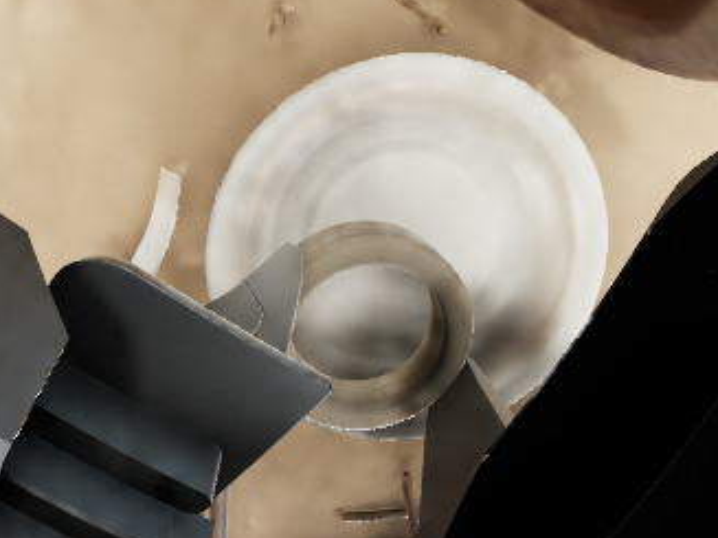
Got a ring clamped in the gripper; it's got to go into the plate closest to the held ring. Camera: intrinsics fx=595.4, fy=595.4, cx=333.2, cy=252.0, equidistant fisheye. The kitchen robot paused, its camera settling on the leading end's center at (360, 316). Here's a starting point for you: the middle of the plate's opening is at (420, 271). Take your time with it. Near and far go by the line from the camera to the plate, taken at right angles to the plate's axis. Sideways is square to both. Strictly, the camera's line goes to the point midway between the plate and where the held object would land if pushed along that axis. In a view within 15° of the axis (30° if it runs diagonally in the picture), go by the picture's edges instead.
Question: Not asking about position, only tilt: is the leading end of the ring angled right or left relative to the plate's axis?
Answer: left
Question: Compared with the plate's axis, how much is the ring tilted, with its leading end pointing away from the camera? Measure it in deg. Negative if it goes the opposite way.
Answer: 1
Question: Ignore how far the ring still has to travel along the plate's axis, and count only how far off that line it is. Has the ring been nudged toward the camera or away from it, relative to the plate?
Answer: Away from it
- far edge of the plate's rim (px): (471, 416)
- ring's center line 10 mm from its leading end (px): (367, 334)
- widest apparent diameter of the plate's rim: 386 px
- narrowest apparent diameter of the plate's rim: 351 px
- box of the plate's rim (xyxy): [219, 70, 597, 431]
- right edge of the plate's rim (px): (593, 199)
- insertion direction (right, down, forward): [-0.08, -0.35, 0.93]
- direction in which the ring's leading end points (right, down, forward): [-0.14, -0.31, 0.94]
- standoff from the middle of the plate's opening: 2.6 mm
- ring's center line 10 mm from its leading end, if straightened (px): (365, 336)
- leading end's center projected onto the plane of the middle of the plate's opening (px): (359, 312)
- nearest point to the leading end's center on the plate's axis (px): (422, 275)
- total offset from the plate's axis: 18.2 mm
